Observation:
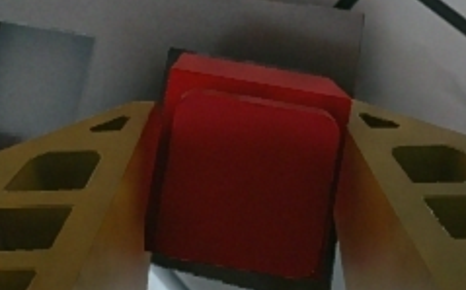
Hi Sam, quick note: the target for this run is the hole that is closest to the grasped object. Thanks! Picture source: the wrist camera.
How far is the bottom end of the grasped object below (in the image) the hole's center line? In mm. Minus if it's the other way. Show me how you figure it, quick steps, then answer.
Leading end at [243, 139], hole at [229, 139]
Gap along the axis ≈ 7.9 mm
Pushed straight in, it lands at [247, 136]
Its miss has a component of 3.2 px up in the image
Scale that way ≈ 4.59 px/mm
Offset = 3.2 / 4.59 = 0.7 mm
So: -0.7
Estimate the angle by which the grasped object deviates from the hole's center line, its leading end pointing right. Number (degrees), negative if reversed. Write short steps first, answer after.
Leading end at [243, 139]
20 mm back along its center line: [246, 177]
If it were straight, that would be at [229, 147]
The difference has a component of 16.5 px right
At about 5.88 px/mm, that's 16.5 / 5.88 = 2.8 mm
Its back end leans asin(2.8 / 20) = 8° that way, so its leading end points left
So: -8
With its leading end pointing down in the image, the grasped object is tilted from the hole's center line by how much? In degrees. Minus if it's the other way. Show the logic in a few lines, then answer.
Leading end at [243, 139]
20 mm back along its center line: [246, 177]
If it were straight, that would be at [229, 147]
The difference has a component of 29.6 px down in the image
At about 6.26 px/mm, that's 29.6 / 6.26 = 4.7 mm
Its back end leans asin(4.7 / 20) = 14° that way, so its leading end points up in the image
So: -14
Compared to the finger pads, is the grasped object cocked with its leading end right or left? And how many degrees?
0°
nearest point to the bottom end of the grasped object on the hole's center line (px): [224, 142]
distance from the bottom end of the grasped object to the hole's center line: 4.2 mm
